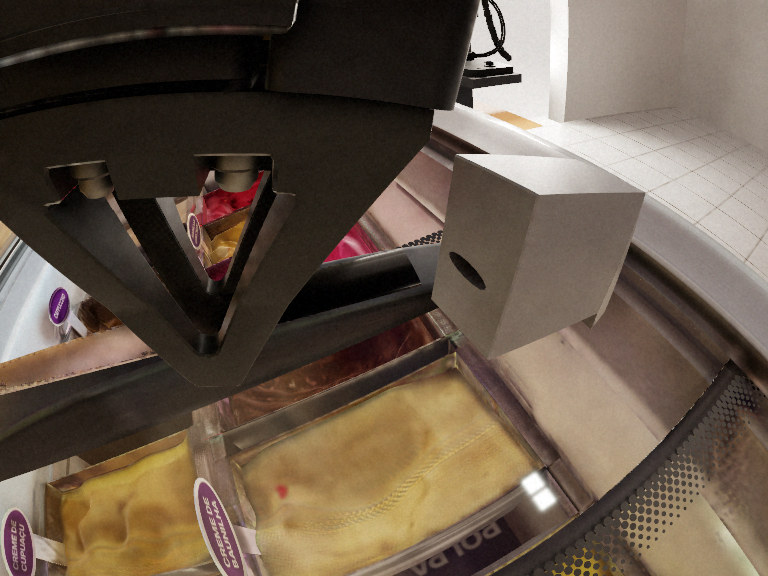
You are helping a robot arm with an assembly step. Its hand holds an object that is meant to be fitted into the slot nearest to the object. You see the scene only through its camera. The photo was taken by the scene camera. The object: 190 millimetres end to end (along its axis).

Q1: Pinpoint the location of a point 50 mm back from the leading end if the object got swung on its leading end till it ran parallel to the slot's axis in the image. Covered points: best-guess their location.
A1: (213, 305)
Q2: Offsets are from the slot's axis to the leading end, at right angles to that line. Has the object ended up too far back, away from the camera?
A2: No
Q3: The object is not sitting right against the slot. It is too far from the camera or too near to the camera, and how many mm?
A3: Too near to the camera, by 3.5 mm.
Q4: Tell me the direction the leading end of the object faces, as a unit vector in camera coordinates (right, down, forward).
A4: [0.96, -0.25, 0.14]
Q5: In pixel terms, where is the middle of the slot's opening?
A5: (466, 269)
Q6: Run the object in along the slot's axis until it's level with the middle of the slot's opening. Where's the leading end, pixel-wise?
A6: (470, 254)
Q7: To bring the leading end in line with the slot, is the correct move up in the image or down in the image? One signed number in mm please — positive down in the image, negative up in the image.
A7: 4.2
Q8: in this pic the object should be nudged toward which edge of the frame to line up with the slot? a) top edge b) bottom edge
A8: b
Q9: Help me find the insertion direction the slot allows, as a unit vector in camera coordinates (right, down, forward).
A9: [0.90, -0.19, 0.39]
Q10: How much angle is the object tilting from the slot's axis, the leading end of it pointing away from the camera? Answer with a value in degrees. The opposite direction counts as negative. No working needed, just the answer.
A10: -15
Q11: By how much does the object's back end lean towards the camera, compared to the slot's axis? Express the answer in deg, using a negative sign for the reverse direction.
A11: -15
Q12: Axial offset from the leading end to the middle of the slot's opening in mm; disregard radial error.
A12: 20.1 mm
